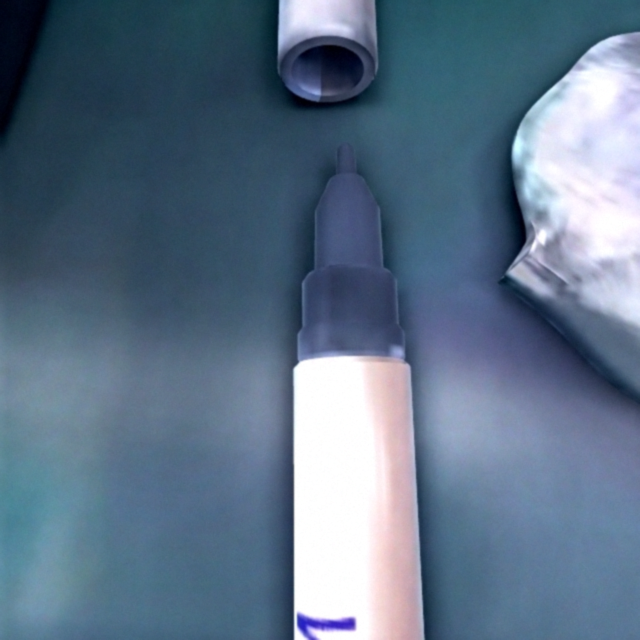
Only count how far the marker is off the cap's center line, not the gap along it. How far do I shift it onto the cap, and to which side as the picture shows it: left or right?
2.6 mm to the left

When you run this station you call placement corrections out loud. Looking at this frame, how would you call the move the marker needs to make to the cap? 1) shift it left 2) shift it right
1

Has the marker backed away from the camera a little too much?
Yes

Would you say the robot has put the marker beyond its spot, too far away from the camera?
Yes
